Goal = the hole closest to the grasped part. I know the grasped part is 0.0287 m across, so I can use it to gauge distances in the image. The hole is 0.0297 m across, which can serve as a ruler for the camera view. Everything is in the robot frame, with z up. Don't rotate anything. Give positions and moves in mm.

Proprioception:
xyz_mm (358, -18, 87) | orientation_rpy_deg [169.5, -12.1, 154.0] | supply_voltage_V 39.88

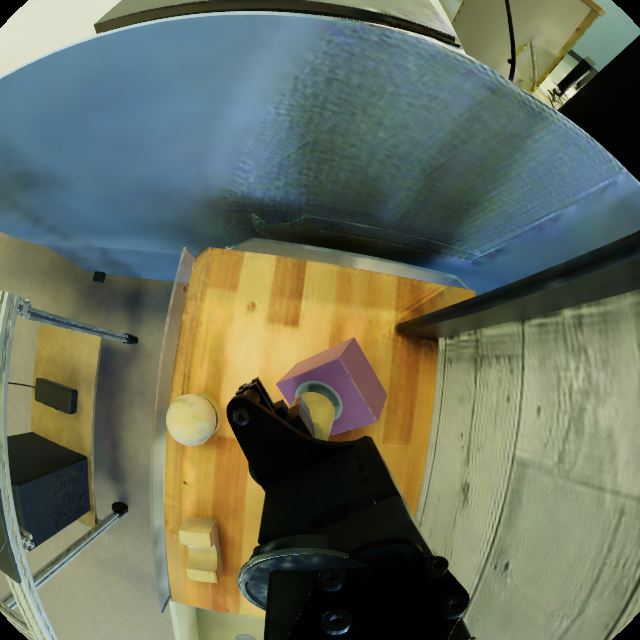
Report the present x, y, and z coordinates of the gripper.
(358, -18, 87)
